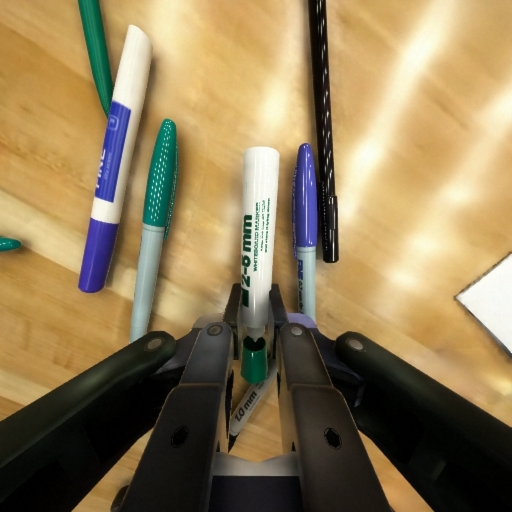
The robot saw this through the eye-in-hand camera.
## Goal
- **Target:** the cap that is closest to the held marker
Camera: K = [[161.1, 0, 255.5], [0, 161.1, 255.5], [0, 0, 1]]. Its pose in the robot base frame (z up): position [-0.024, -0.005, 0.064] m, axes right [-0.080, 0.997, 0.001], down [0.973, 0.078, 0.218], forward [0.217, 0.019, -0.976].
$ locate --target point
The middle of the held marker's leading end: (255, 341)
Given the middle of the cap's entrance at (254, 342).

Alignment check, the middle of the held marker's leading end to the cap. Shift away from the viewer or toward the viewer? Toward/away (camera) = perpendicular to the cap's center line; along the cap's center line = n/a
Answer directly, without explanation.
away
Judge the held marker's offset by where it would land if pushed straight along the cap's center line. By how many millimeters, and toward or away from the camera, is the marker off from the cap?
1.8 mm toward the camera.
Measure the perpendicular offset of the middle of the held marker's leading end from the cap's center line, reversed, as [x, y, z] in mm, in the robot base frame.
[0.0, -0.4, -1.8]
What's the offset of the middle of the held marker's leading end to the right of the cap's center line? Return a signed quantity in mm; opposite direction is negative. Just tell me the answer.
0.4
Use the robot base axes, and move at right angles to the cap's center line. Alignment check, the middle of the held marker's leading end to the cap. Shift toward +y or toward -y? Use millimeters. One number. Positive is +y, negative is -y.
-0.4
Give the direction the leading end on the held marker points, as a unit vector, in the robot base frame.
[1.00, 0.05, -0.01]
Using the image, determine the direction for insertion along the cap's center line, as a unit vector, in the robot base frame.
[1.00, 0.05, 0.00]
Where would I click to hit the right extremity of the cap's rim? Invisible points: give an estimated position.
(265, 343)
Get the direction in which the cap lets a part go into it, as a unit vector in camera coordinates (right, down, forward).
[-0.03, 0.97, 0.22]
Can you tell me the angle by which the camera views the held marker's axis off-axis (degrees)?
49°
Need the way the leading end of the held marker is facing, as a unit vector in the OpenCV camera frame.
[-0.03, 0.97, 0.23]
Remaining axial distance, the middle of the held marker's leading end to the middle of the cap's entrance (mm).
2.6 mm
